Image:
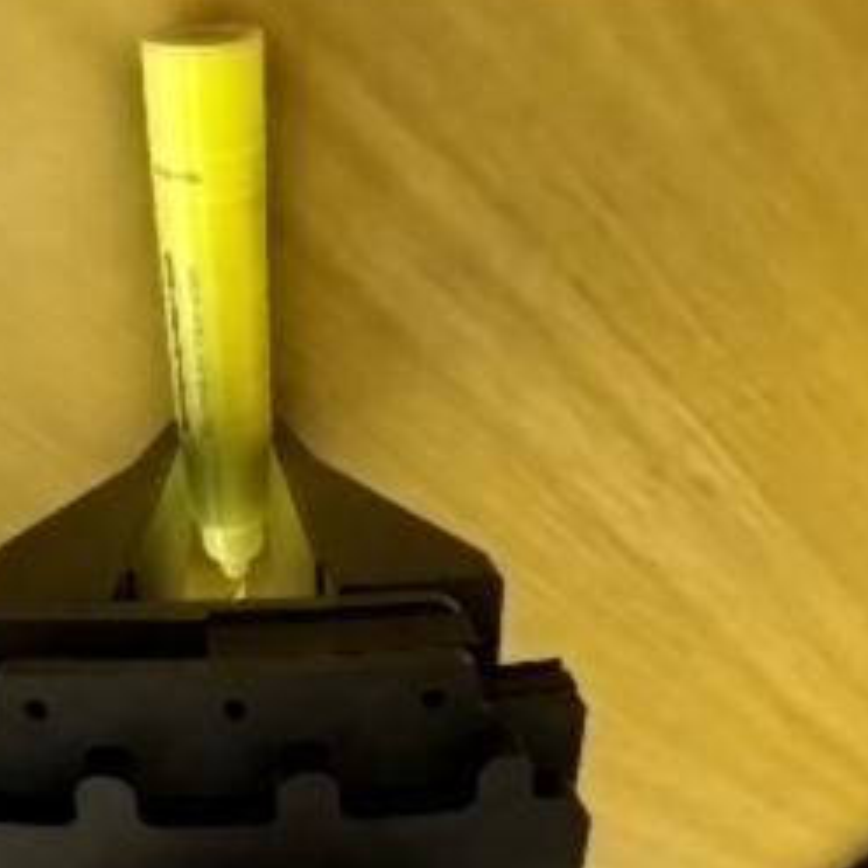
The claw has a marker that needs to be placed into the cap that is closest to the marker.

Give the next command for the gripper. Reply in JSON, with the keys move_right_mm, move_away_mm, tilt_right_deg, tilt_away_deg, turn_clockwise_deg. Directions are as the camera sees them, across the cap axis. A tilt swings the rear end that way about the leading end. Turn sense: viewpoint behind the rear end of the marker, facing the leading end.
{"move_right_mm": -6.4, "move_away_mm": 0.0, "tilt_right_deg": 0, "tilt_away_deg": -1, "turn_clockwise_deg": 0}
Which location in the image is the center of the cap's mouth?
(205, 581)
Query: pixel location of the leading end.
(236, 575)
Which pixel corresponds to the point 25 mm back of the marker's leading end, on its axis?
(228, 481)
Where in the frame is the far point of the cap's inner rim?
(203, 560)
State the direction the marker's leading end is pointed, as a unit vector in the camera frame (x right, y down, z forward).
[0.01, 0.89, 0.45]
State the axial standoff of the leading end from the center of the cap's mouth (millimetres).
0.7 mm
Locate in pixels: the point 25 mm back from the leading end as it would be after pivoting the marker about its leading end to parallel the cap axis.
(227, 482)
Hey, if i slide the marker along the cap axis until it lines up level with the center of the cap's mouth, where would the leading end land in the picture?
(236, 578)
